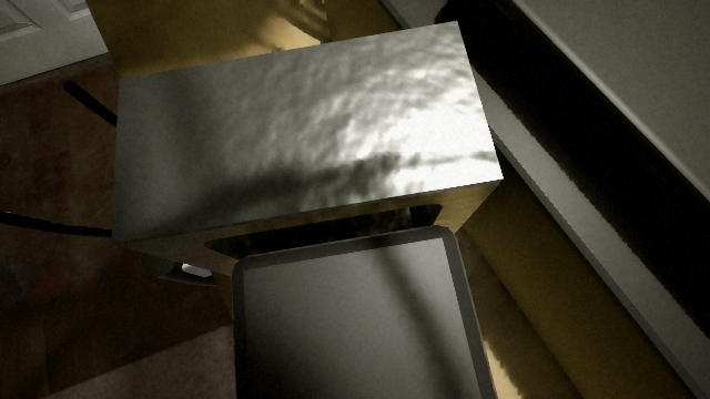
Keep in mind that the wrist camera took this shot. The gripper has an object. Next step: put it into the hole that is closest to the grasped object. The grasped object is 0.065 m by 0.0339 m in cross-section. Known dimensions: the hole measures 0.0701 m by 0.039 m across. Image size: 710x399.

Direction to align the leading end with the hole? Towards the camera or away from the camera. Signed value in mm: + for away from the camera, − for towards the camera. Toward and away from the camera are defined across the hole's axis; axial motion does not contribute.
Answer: 0.8
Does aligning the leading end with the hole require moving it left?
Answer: yes
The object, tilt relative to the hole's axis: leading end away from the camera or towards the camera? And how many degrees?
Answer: away, 3°
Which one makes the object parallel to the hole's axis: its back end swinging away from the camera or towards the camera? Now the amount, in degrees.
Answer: away, 3°
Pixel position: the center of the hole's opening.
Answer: (328, 236)
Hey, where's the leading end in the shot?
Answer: (344, 249)
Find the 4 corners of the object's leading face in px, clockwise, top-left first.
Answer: (230, 255), (450, 219), (434, 244), (262, 272)
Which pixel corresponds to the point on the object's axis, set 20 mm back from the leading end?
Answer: (354, 313)
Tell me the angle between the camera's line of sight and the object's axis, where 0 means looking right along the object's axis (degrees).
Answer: 77°
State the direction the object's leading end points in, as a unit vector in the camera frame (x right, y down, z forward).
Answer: [-0.15, -0.93, 0.35]
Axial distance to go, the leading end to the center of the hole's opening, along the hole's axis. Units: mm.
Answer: 5.0 mm
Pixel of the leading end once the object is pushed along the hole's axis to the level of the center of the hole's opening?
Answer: (342, 233)
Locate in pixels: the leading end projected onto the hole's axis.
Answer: (330, 251)
